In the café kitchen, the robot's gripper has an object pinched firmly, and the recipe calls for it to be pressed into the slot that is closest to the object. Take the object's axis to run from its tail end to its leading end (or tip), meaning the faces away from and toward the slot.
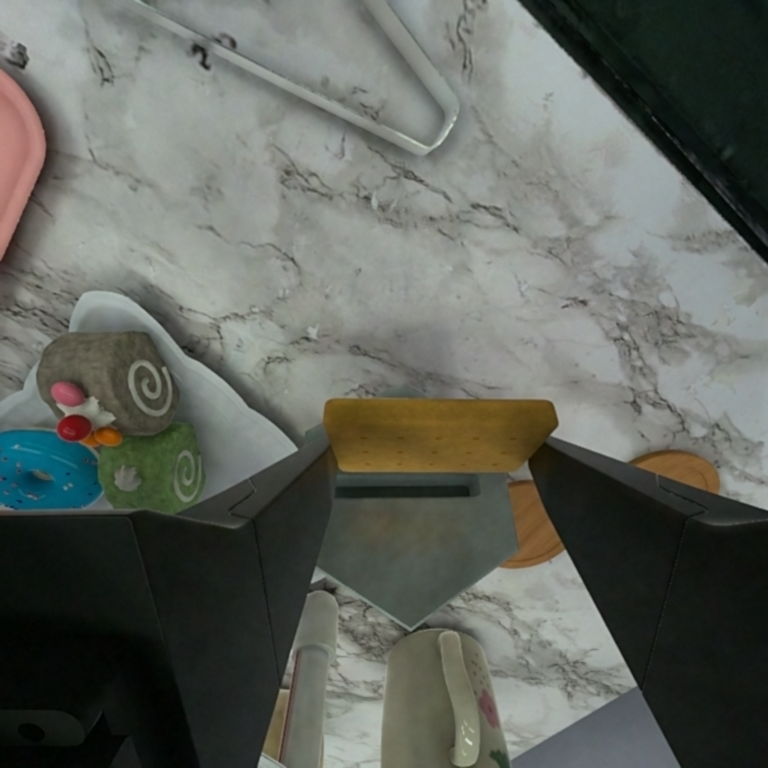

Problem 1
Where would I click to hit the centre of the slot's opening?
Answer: (404, 486)
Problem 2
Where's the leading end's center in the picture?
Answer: (427, 462)
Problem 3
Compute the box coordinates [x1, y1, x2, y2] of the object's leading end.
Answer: [340, 451, 516, 473]
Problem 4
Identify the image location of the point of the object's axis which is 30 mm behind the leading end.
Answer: (441, 421)
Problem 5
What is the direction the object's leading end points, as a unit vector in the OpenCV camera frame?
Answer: [-0.01, 0.53, 0.85]
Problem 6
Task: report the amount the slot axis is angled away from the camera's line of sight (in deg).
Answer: 16°
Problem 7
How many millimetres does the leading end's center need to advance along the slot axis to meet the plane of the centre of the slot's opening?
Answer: 27 mm
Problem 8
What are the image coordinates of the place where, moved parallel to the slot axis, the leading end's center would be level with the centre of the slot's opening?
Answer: (419, 485)
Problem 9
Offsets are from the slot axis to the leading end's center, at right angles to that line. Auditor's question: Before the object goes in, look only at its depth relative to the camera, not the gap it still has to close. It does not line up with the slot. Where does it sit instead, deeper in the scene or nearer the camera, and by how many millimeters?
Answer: Deeper in the scene, 2 mm
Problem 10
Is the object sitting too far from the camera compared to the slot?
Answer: Yes
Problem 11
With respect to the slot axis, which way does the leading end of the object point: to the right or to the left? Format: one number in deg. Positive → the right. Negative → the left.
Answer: 1
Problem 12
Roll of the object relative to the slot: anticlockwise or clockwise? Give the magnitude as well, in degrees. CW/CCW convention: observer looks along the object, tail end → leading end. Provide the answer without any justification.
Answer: Clockwise, 1°
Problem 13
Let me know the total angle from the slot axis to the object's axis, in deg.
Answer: 1°
